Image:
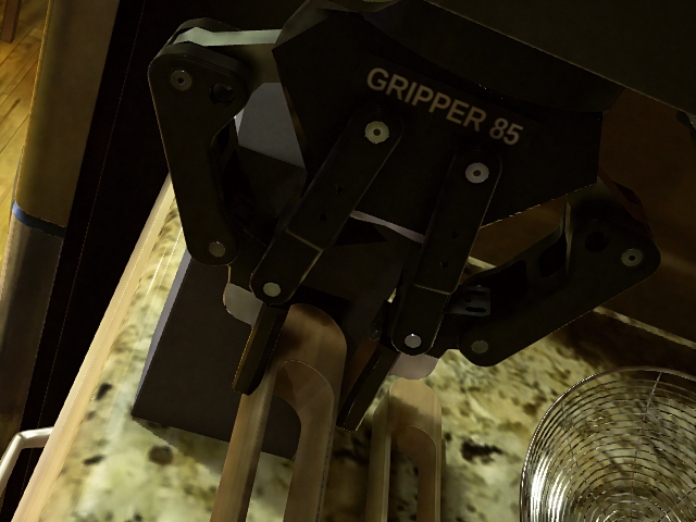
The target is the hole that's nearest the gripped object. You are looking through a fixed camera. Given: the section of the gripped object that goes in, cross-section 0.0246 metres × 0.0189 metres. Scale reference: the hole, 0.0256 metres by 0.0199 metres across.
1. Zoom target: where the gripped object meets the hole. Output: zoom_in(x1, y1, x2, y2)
zoom_in(110, 162, 470, 522)
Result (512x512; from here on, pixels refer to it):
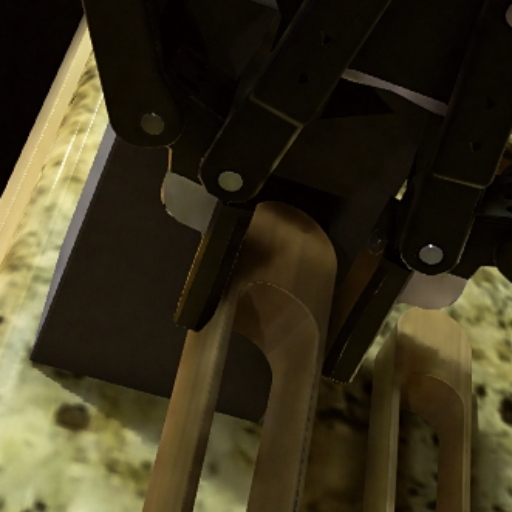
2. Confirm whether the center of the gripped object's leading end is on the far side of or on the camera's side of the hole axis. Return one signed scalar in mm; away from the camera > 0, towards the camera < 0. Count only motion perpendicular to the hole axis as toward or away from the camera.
+1.6
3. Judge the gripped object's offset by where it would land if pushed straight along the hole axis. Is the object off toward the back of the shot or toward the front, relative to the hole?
Toward the back
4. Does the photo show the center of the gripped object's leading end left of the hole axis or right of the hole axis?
left
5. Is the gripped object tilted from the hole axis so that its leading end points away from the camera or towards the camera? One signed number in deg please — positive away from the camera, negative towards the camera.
+2
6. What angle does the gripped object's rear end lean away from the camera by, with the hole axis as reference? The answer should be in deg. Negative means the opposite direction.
-2
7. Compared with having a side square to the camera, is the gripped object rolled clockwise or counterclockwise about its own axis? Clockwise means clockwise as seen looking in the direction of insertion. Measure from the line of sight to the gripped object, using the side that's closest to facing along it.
clockwise
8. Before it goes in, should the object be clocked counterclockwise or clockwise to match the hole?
counterclockwise
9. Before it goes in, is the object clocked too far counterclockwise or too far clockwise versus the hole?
clockwise
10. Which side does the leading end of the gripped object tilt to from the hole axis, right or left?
right
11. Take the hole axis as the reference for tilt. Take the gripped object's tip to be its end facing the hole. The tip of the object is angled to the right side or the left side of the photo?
It is angled to the right side.
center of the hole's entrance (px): (292, 213)
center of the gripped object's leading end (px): (278, 230)
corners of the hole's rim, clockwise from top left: (255, 168), (358, 201), (326, 255), (227, 225)
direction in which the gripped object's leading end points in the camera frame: [0.10, -0.62, 0.78]
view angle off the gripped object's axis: 43 deg
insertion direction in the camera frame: [0.03, -0.65, 0.76]
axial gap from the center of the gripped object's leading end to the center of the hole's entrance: 4.5 mm
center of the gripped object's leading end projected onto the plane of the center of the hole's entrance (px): (279, 217)
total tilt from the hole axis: 4 deg
